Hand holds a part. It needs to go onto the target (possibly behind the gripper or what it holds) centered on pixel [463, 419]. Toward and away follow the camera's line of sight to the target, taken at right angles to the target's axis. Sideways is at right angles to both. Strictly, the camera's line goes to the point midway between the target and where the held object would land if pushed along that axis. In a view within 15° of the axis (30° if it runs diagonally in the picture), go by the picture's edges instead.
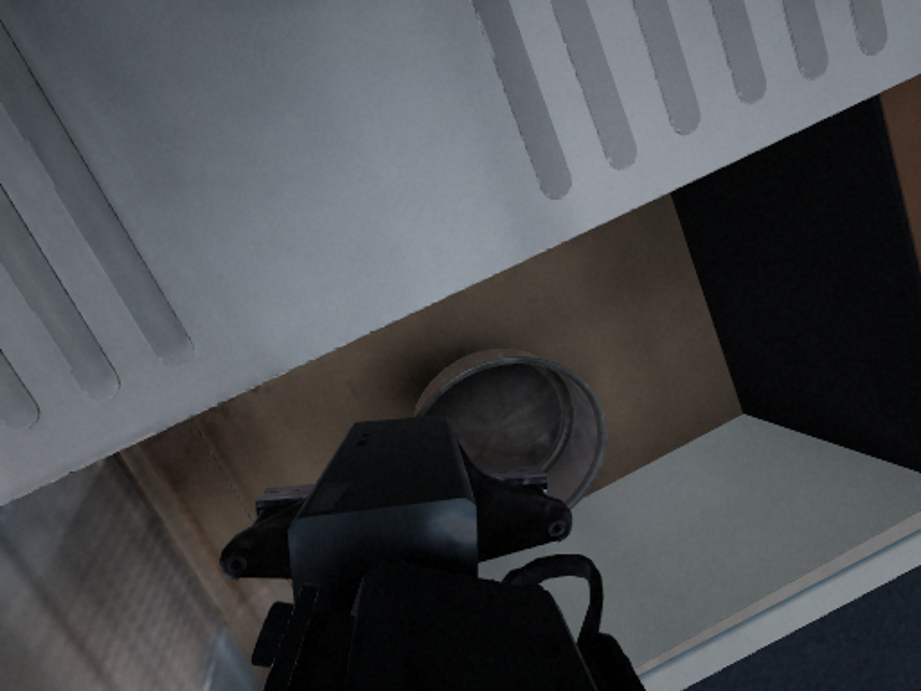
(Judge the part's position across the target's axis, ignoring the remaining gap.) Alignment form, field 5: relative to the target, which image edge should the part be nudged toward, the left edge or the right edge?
Left edge
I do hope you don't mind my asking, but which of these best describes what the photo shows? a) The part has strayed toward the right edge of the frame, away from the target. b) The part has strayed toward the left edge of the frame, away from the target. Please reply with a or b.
a
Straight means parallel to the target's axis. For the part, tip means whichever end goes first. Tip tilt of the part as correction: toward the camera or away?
As correction, the tip should be tilted 11° away from the camera.
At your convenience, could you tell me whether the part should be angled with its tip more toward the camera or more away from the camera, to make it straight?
Away
